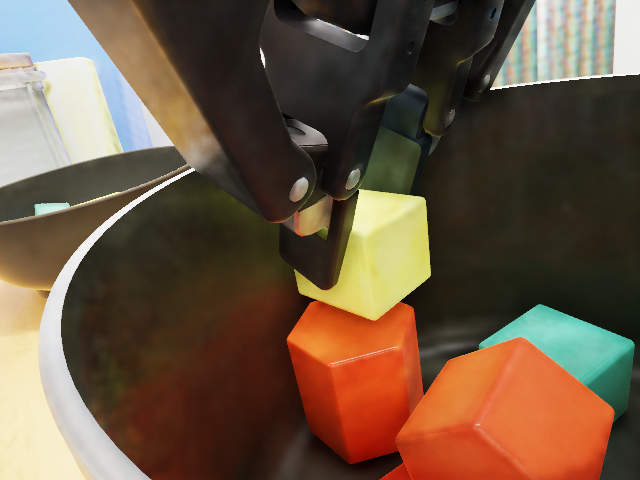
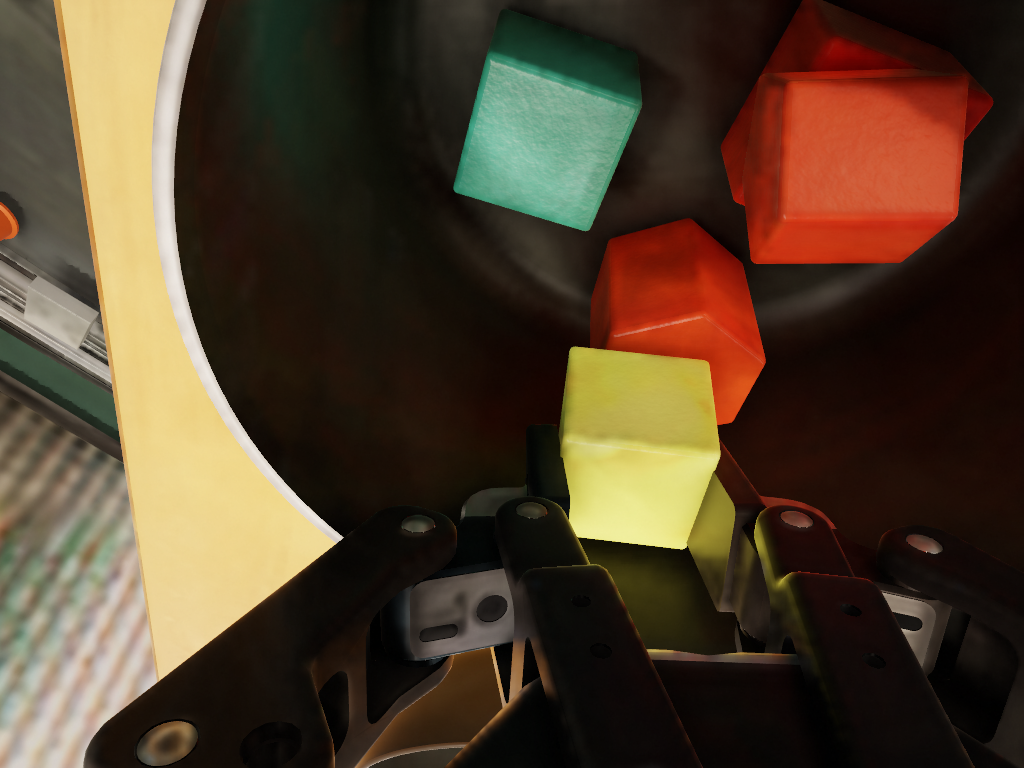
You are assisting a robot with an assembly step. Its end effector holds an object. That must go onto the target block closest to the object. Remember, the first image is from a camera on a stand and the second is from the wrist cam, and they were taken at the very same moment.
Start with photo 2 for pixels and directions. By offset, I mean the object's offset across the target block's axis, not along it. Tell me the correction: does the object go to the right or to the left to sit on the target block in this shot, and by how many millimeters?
To the right, 11.2 millimeters
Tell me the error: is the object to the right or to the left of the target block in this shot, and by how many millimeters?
To the left, 11.2 millimeters
